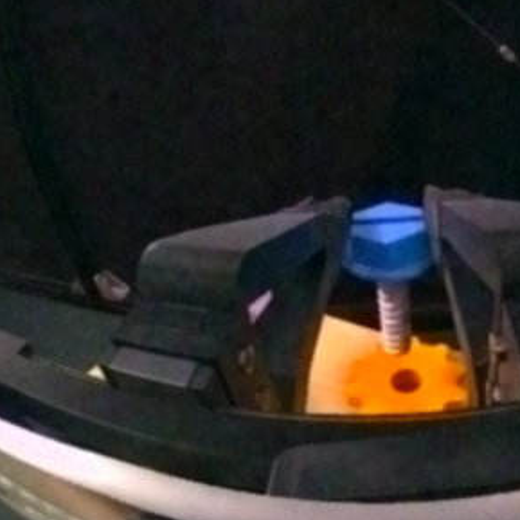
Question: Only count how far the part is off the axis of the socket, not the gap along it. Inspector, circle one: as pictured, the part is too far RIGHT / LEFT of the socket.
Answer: Left

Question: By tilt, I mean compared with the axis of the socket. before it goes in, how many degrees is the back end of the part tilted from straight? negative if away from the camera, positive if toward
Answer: -5°

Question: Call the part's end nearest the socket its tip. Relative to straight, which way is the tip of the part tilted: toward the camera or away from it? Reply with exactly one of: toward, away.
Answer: toward

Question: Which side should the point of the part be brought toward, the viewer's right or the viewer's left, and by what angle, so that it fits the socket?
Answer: The viewer's right, 2°
